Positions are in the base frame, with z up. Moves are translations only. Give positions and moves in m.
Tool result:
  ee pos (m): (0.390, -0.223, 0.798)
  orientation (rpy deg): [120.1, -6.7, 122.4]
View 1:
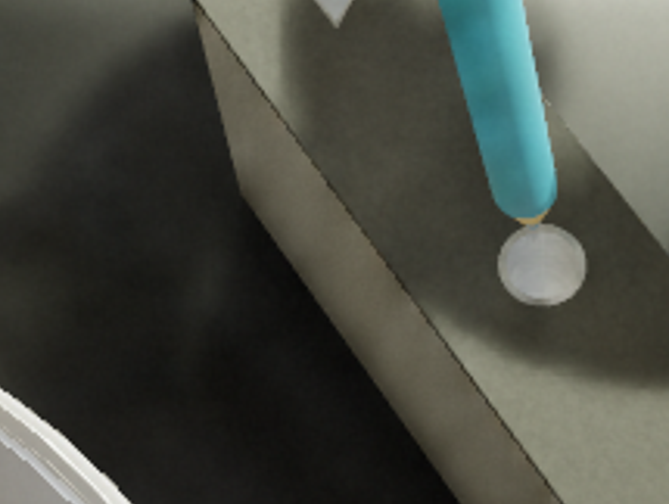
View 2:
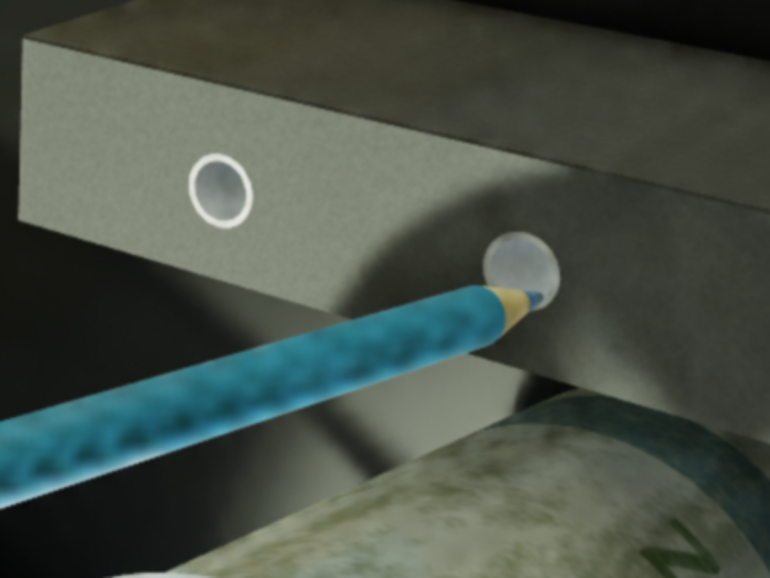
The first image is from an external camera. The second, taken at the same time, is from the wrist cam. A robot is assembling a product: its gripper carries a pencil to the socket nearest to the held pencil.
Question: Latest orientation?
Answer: [120.1, -6.7, 122.4]

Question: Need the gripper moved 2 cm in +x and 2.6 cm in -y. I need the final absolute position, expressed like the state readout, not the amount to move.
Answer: (0.410, -0.249, 0.798)
